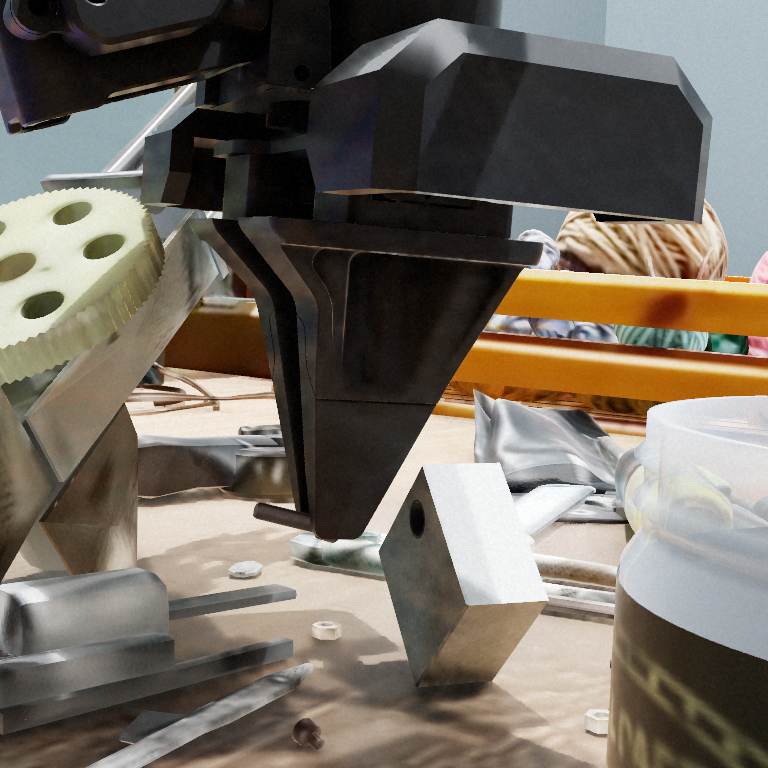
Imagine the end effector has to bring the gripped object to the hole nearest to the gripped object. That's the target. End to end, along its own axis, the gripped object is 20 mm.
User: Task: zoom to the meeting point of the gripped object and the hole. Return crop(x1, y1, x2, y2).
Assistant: crop(200, 390, 460, 650)
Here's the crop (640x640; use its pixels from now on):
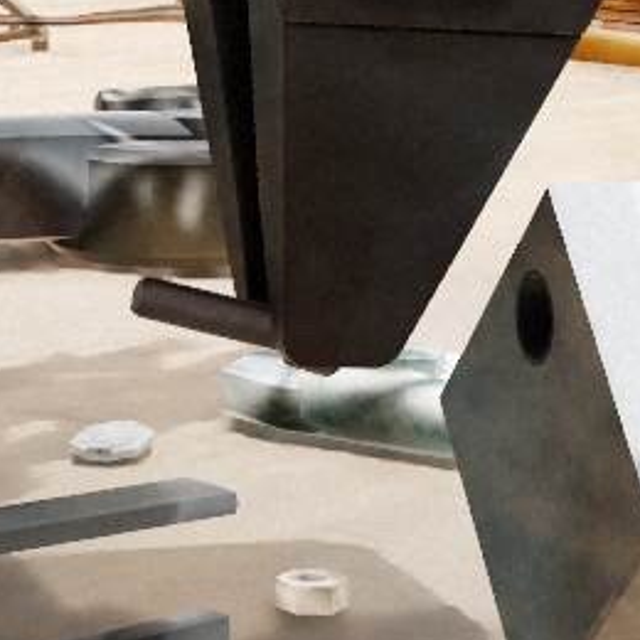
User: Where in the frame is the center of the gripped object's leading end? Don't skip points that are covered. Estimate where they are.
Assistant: (340, 343)
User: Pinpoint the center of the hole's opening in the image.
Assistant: (534, 318)
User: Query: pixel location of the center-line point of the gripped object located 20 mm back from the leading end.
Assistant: (138, 296)
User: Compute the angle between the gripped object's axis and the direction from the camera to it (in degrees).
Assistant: 71°
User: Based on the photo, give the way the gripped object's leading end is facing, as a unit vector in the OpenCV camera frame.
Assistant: [0.91, 0.25, 0.34]
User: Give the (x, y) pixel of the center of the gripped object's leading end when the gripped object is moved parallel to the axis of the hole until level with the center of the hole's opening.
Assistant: (533, 336)
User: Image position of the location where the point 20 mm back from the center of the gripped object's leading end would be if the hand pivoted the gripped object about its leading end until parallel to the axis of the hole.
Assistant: (132, 352)
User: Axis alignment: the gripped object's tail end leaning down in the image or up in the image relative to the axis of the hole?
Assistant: Up
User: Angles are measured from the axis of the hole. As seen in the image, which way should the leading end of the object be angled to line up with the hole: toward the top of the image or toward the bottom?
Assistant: top
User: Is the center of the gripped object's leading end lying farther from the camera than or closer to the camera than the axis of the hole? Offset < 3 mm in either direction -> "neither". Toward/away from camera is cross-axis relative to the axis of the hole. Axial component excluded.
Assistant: neither
